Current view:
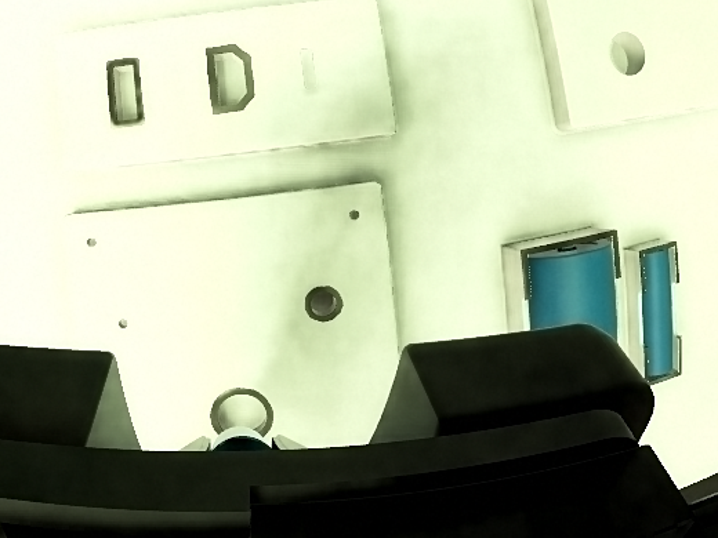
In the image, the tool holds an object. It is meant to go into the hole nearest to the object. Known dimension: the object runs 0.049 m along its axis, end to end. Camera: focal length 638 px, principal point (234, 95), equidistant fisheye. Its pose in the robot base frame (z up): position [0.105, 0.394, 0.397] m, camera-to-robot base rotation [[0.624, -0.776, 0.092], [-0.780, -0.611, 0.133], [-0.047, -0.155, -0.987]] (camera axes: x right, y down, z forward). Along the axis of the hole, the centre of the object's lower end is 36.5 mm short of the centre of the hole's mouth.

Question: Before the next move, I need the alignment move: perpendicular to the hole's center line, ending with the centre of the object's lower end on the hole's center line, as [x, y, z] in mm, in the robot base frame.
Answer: [-1.8, -0.6, 0.0]
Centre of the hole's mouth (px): (242, 417)
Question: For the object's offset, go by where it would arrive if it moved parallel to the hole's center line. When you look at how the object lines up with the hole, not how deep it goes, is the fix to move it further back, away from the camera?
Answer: Yes
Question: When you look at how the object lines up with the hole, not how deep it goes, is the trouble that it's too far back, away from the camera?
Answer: No
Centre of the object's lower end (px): (239, 452)
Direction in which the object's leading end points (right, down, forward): [-0.01, 0.46, 0.89]
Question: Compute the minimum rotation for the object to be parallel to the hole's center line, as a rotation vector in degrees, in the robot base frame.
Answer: [9, -16, 0]
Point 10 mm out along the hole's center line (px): (240, 427)
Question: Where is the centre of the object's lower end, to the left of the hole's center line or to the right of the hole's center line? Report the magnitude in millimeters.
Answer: 0.5 mm right
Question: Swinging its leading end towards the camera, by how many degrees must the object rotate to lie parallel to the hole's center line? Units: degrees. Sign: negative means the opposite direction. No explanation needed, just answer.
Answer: 18.5
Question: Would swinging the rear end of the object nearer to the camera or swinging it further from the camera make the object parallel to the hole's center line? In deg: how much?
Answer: 18.5 deg further
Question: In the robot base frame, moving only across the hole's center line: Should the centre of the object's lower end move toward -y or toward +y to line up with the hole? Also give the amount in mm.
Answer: 0.6 mm -y
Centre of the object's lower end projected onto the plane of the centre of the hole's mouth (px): (243, 412)
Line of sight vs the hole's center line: 20.1 deg
